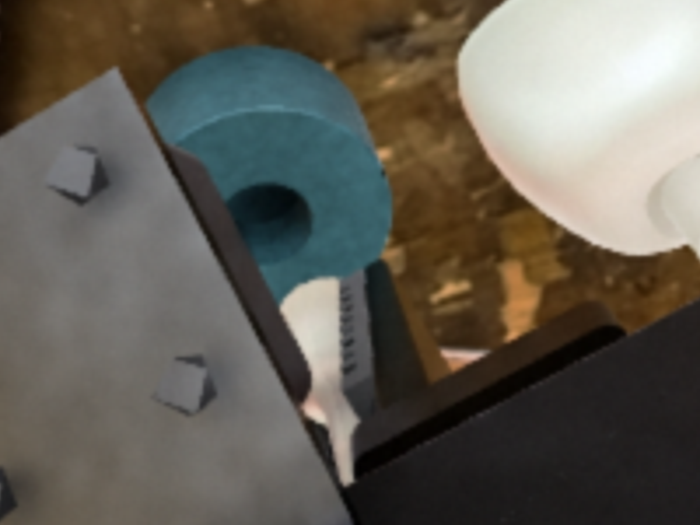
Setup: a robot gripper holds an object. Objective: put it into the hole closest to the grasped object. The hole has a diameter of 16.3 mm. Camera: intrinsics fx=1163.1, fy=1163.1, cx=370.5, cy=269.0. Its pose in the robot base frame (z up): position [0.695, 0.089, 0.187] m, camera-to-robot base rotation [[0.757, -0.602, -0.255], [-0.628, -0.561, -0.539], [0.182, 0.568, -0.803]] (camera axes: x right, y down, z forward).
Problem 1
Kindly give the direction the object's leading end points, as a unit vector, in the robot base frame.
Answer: [0.00, -0.02, -1.00]
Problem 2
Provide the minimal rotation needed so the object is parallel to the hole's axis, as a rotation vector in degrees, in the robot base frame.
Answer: [1, 0, 0]
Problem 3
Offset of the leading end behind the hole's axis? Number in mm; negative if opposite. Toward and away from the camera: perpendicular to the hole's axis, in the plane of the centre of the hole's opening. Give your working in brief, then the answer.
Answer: Leading end at (324, 317), hole at (265, 225)
Gap along the axis ≈ 28.7 mm
Pushed straight in, it lands at (299, 215)
Its miss has a component of 2.6 px toward the viewer
Scale that way ≈ 4.97 px/mm
Offset = 2.6 / 4.97 = 0.5 mm
=> -0.5
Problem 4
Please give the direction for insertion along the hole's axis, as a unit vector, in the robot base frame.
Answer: [0.00, 0.00, -1.00]
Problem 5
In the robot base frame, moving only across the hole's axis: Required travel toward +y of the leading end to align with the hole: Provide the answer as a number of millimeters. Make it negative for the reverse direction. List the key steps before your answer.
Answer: Move to the right ≈ -5.9 mm, along [0.85, -0.52, 0.00]
Move away from the viewer ≈ 0.5 mm, along [-0.52, -0.85, 0.00]
y: -5.9 × -0.52 + 0.5 × -0.85 = 2.6 mm
=> 2.6
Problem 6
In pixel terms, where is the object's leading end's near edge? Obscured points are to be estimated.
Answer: (316, 278)
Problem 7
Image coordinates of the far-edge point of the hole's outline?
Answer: (274, 264)
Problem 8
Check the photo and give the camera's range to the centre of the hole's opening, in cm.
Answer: 19.7 cm
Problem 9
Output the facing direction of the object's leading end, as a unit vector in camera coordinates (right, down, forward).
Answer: [-0.17, -0.56, 0.81]
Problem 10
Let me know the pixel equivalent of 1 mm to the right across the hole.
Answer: 5.9
